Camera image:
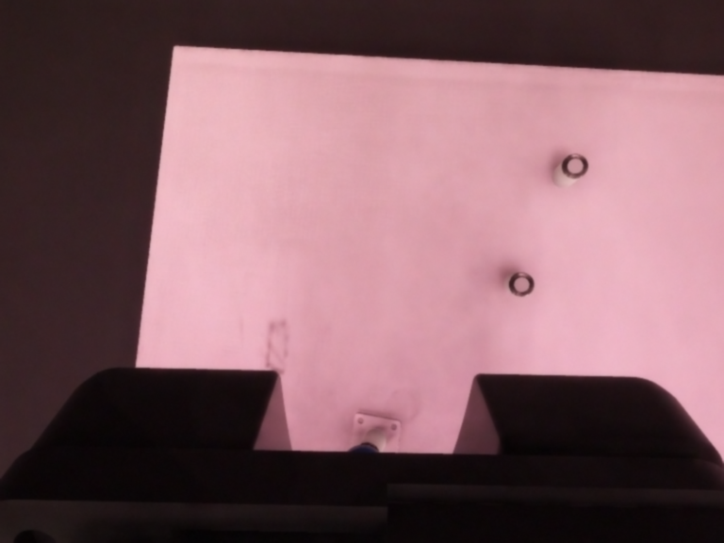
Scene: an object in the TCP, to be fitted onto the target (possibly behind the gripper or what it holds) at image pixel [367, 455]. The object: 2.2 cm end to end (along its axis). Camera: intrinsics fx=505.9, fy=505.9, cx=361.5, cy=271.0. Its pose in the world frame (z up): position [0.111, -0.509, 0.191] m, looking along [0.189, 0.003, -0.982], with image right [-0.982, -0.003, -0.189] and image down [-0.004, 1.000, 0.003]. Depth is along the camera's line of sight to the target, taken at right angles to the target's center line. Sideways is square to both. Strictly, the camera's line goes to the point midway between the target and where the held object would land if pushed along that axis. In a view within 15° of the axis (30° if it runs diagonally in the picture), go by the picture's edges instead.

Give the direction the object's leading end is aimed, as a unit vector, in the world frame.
[0.19, 0.06, -0.98]

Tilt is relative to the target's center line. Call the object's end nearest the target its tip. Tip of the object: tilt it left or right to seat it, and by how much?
Right by 8°

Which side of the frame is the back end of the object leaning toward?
Right

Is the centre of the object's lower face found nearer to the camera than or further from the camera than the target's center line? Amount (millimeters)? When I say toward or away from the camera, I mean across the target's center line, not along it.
Further, 0.1 mm

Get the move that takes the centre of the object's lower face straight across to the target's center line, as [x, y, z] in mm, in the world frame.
[0.2, -0.3, 0.0]

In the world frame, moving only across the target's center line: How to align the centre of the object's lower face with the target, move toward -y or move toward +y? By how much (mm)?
-y, 0.3 mm

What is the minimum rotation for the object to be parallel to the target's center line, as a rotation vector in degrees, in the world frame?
[-4, 11, 0]

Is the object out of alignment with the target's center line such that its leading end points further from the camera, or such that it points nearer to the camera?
Further

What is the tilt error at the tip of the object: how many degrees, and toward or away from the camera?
8° away from the camera

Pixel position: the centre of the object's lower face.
(362, 467)

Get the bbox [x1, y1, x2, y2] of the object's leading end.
[340, 444, 385, 490]

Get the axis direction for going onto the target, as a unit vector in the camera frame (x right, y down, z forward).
[0.19, 0.00, 0.98]

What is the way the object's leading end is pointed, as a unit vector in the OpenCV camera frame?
[0.00, 0.06, 1.00]

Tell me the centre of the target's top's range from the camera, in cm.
18.2 cm

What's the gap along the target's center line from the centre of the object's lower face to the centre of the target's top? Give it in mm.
9.7 mm

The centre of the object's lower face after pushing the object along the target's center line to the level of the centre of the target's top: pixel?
(368, 456)

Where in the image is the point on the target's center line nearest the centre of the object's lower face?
(362, 466)
